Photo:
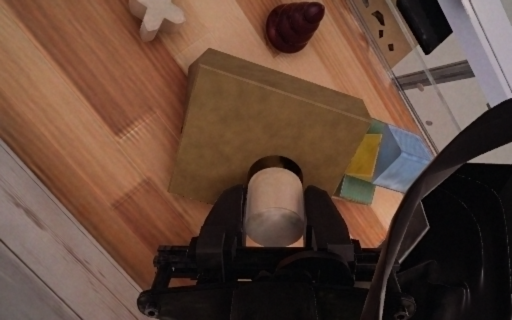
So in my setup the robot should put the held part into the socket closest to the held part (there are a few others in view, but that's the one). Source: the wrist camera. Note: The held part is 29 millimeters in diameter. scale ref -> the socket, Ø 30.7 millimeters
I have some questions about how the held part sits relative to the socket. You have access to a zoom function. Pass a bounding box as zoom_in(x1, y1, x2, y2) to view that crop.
zoom_in(200, 130, 330, 260)
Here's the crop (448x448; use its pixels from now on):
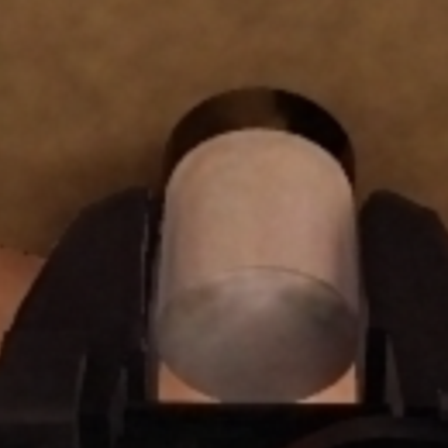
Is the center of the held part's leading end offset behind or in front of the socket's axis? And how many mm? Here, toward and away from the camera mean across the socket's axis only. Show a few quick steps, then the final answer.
Leading end at (258,198), socket at (258,171)
Gap along the axis ≈ 4.3 mm
Pushed straight in, it lands at (259,182)
Its miss has a component of 11.6 px away from the viewer
Scale that way ≈ 5.22 px/mm
Offset = 11.6 / 5.22 = 2.2 mm
=> Behind, 2.2 mm
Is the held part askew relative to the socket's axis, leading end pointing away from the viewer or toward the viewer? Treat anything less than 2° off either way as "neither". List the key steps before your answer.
If it were straight, the held part would be seen about 35° from end-on
It's seen about 42° from end-on
Its rear end leans 42 - 35 = 7° away from the viewer, so its leading end points toward the viewer
=> Toward
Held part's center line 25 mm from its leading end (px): (258,316)
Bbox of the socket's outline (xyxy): [162, 87, 355, 248]
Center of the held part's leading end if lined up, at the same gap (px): (258,186)
